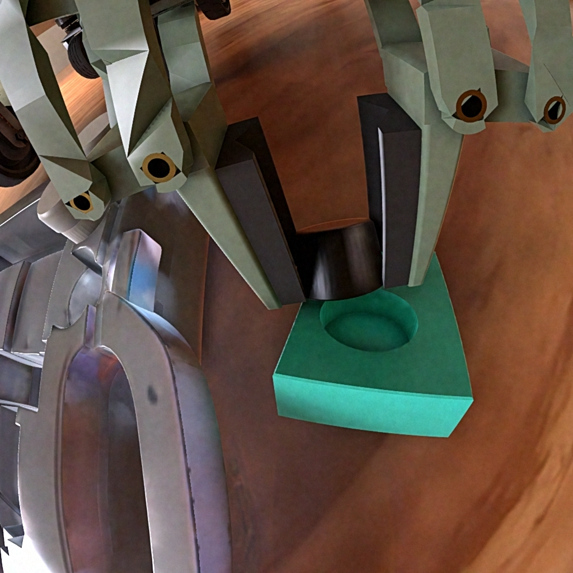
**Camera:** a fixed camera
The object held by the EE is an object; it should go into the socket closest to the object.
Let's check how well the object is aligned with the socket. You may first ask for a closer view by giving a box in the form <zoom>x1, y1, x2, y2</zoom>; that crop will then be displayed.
<zoom>150, 140, 440, 430</zoom>
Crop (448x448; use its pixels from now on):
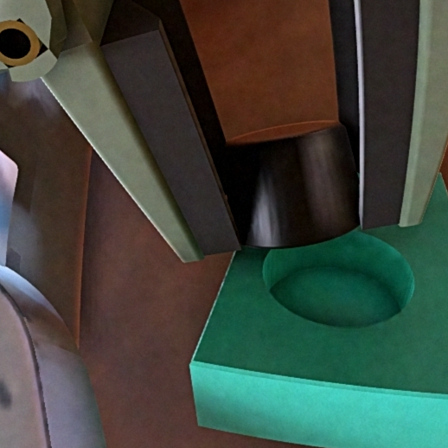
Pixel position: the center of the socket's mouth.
[339, 271]
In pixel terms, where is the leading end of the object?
[298, 222]
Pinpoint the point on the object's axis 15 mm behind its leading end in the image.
[286, 153]
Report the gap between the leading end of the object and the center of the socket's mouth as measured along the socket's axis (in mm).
7.1 mm
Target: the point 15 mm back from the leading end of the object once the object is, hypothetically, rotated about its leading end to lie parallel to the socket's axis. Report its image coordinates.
[302, 158]
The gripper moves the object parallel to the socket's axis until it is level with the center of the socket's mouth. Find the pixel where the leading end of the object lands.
[296, 249]
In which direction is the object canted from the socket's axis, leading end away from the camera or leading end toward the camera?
Toward
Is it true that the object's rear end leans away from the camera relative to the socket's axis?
Yes
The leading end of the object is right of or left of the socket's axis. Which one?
Left
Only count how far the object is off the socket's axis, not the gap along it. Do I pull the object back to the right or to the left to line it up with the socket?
right
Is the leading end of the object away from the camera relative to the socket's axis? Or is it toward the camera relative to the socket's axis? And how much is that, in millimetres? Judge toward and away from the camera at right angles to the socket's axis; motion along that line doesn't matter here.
Away, 5.9 mm
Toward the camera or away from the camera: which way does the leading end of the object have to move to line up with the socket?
Toward
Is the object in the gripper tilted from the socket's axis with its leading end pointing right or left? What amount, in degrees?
Right, 13°
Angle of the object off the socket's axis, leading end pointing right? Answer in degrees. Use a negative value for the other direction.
13
